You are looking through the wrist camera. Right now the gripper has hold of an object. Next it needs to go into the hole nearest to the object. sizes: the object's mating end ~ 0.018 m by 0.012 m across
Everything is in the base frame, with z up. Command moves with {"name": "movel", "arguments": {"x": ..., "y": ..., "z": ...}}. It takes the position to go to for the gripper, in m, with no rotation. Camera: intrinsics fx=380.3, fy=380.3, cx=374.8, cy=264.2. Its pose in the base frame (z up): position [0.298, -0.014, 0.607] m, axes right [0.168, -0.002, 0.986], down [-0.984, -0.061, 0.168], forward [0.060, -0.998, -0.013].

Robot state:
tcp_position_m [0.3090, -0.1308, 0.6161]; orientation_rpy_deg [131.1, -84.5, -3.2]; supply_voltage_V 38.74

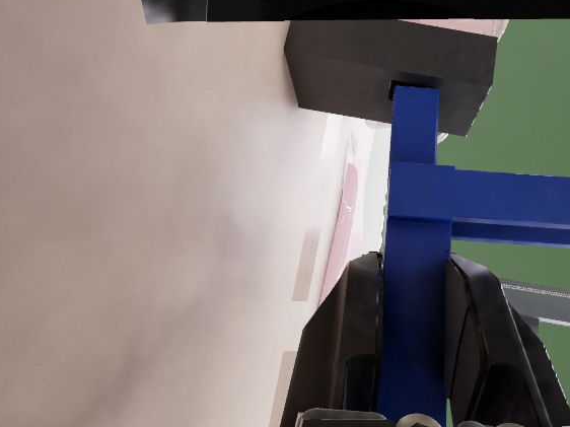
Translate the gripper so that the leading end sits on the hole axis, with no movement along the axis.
{"name": "movel", "arguments": {"x": 0.3084, "y": -0.1349, "z": 0.6144}}

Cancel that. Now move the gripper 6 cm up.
{"name": "movel", "arguments": {"x": 0.3090, "y": -0.1308, "z": 0.6761}}

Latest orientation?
[131.1, -84.5, -3.2]
